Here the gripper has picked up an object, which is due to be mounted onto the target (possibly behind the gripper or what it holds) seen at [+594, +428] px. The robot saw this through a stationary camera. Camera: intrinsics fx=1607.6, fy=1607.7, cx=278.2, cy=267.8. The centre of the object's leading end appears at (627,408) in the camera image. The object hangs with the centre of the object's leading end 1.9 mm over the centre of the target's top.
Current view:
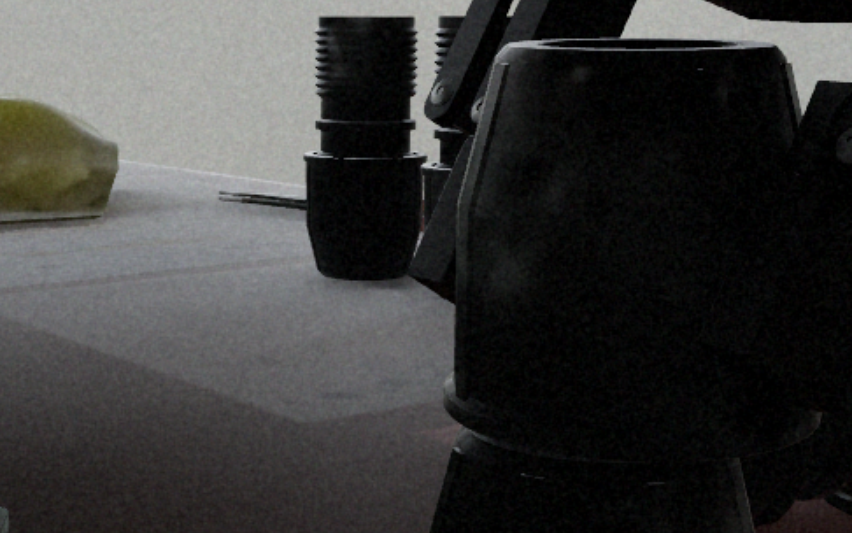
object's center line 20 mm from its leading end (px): (631,253)
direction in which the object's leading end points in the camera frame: [0.01, 0.98, 0.18]
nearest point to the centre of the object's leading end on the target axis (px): (595,414)
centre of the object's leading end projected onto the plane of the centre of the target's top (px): (626,422)
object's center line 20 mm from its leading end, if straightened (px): (632,252)

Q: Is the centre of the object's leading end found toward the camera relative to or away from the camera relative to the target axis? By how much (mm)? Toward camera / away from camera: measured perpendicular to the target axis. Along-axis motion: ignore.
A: 4.1 mm away

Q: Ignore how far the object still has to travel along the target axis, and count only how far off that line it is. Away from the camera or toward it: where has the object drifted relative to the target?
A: Away from it

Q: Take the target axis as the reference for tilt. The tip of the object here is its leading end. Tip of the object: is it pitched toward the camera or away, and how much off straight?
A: Away, 1.9°
